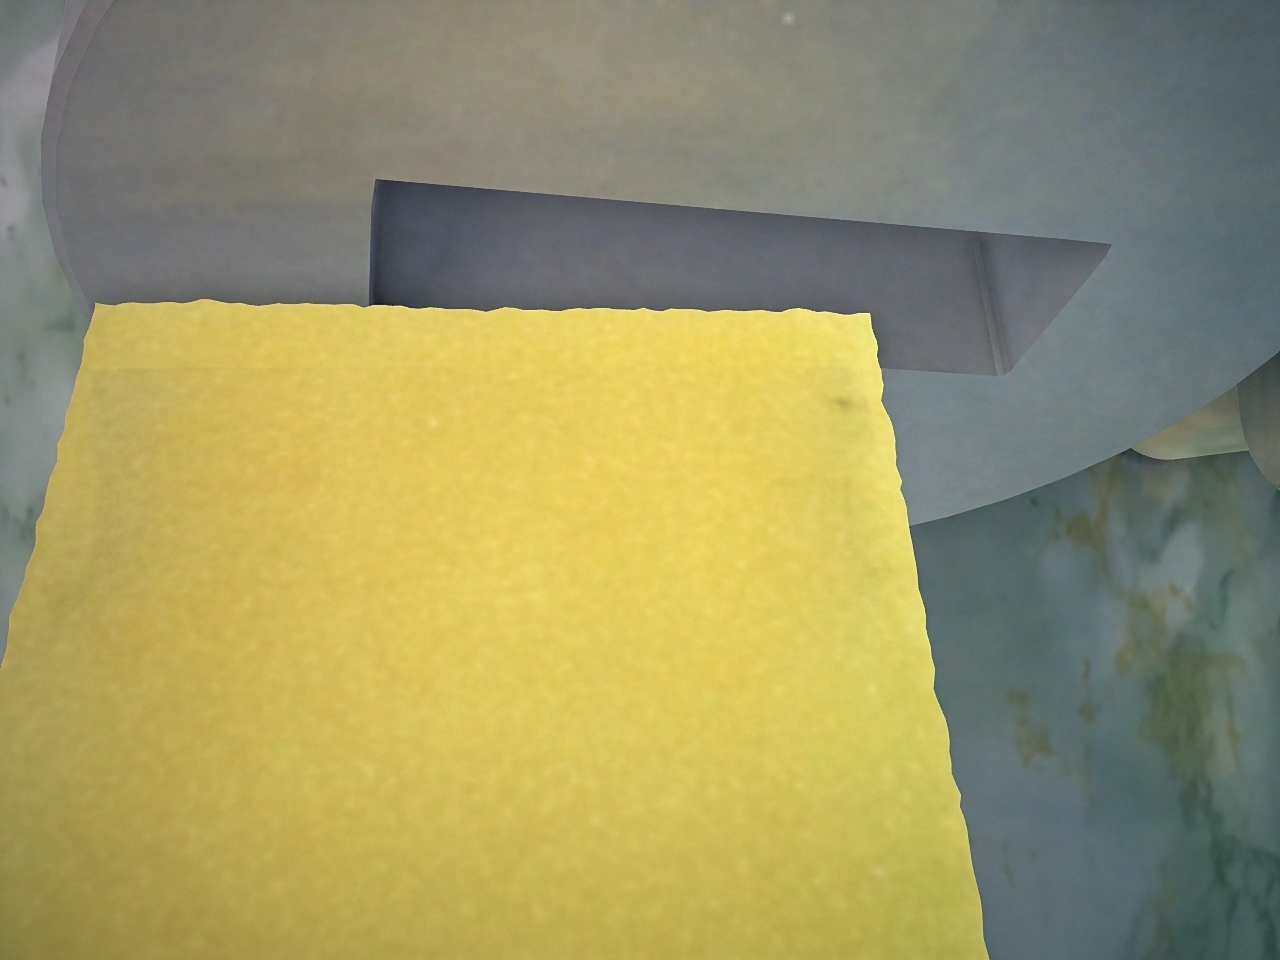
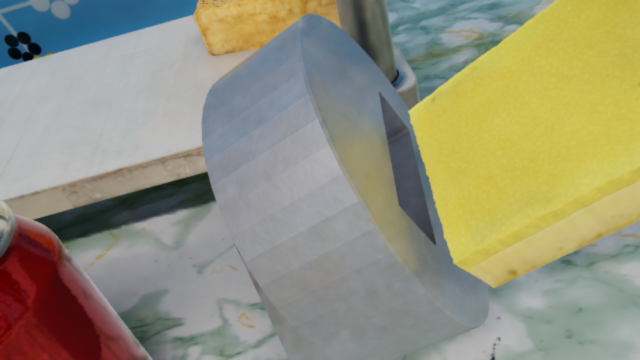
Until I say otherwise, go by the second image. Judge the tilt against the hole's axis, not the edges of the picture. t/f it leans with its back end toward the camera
true
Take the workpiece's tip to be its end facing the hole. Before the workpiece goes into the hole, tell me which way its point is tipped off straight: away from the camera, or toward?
Away
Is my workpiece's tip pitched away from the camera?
Yes.
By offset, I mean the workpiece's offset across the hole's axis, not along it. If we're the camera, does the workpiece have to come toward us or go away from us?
away from us
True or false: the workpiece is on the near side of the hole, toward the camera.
True
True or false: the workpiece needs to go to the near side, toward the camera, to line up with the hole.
False
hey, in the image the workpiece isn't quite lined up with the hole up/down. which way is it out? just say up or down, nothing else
down
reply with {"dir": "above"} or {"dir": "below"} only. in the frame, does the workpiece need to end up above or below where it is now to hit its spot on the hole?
{"dir": "above"}
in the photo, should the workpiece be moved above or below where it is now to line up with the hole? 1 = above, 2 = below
1
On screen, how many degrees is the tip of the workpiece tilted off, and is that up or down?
4°, down
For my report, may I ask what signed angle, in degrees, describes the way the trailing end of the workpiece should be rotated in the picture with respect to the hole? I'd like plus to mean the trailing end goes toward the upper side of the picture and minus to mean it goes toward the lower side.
-4°
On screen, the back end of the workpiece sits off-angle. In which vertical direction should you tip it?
Down
